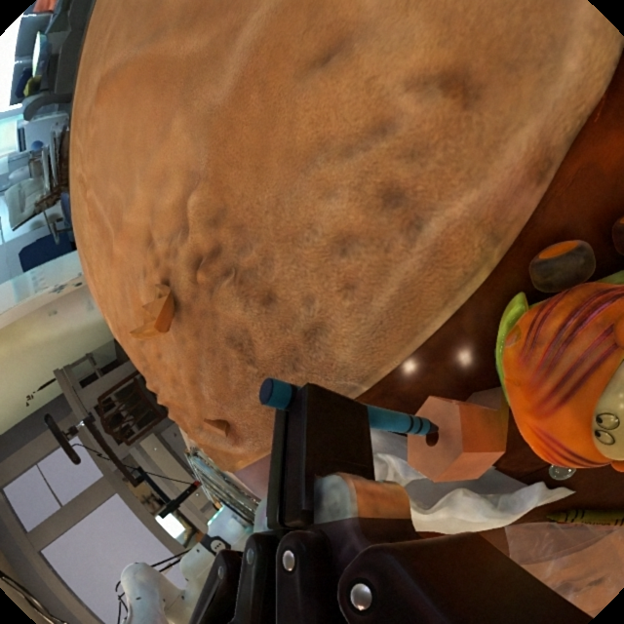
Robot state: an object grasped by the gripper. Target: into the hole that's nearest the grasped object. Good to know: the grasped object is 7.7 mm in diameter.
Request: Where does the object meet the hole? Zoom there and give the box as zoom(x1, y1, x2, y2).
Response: zoom(370, 370, 480, 480)
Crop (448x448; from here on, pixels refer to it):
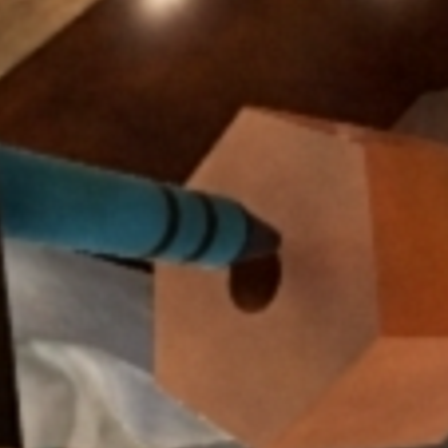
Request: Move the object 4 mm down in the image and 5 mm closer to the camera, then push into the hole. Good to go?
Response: No. That move goes the wrong way. Tilt the object's tail end 15.1° farther from the camera, pivoting on its leading end. Move the object 4 mm down in the image and 5 mm farther from the camera. Then slide it straight in.
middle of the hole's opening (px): (254, 276)
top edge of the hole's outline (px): (259, 238)
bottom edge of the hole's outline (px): (248, 314)
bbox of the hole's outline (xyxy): [228, 238, 281, 314]
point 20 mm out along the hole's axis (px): (119, 263)
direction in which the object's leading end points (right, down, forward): [0.80, 0.37, 0.47]
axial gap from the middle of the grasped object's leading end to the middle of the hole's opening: 2 mm
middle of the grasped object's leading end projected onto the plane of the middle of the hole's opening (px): (287, 242)
